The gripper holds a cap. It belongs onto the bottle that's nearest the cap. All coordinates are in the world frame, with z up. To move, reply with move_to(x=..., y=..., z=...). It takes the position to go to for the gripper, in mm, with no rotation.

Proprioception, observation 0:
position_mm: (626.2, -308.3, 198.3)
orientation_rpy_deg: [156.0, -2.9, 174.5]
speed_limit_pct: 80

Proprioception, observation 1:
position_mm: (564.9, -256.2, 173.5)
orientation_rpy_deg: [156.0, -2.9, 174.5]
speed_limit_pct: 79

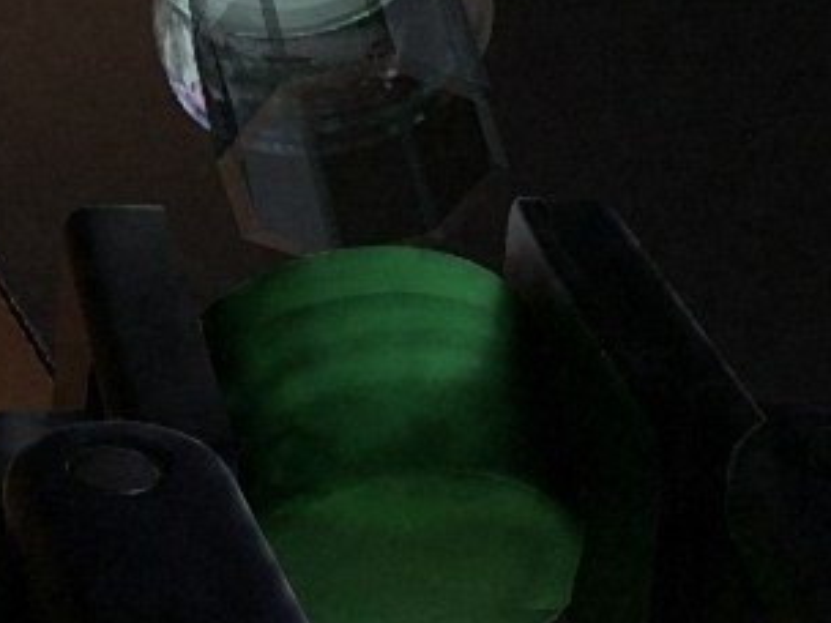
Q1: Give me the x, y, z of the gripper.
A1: (564.9, -256.2, 173.5)

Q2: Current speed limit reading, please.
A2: 79%

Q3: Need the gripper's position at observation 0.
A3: (626.2, -308.3, 198.3)
